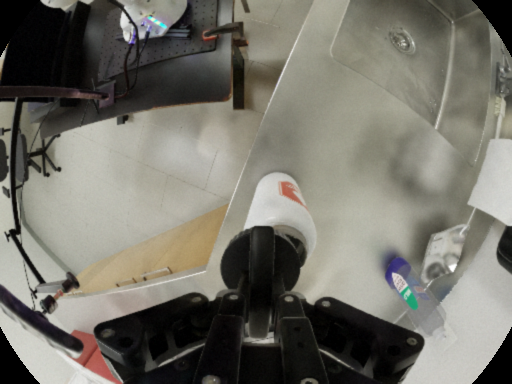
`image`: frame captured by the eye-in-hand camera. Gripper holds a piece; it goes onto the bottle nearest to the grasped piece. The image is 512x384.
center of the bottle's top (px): (280, 257)
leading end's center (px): (260, 261)
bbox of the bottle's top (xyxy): [253, 233, 307, 277]
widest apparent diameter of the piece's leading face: 73 px
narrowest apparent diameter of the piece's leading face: 66 px
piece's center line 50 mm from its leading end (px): (260, 287)
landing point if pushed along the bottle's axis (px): (261, 249)

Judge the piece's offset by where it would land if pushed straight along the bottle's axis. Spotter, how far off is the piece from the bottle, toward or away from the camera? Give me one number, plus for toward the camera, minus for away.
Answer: +9 mm

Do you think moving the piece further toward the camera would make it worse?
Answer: Yes

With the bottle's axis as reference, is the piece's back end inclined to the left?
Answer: no

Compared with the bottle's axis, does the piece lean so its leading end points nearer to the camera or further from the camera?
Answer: further

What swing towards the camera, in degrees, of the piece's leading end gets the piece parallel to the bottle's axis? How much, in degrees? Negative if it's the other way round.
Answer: 15
